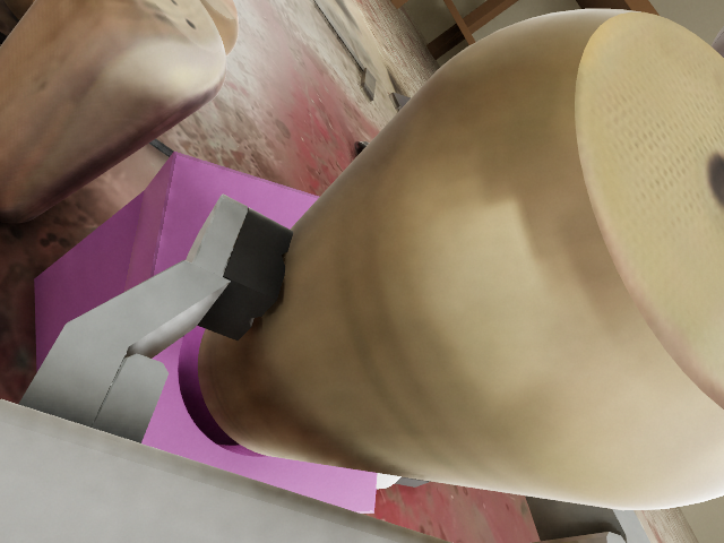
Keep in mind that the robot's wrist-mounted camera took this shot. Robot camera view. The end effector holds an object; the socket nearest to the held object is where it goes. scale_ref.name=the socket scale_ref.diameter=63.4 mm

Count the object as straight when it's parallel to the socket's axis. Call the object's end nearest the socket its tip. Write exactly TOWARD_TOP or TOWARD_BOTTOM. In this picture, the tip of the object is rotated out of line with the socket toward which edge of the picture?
TOWARD_BOTTOM
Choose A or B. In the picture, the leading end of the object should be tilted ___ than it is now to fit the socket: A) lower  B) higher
B
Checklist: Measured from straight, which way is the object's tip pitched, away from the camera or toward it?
The tip is pitched 4° away from the camera.
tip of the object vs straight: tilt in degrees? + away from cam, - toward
+4°
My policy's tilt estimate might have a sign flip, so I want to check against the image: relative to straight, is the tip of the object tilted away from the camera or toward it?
The tip is tilted away from the camera.
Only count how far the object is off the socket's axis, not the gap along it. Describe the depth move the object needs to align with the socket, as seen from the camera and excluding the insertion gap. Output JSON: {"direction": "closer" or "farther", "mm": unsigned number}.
{"direction": "farther", "mm": 3.7}
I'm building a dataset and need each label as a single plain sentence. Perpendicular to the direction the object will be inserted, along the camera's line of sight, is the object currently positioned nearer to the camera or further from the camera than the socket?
It is positioned nearer to the camera.
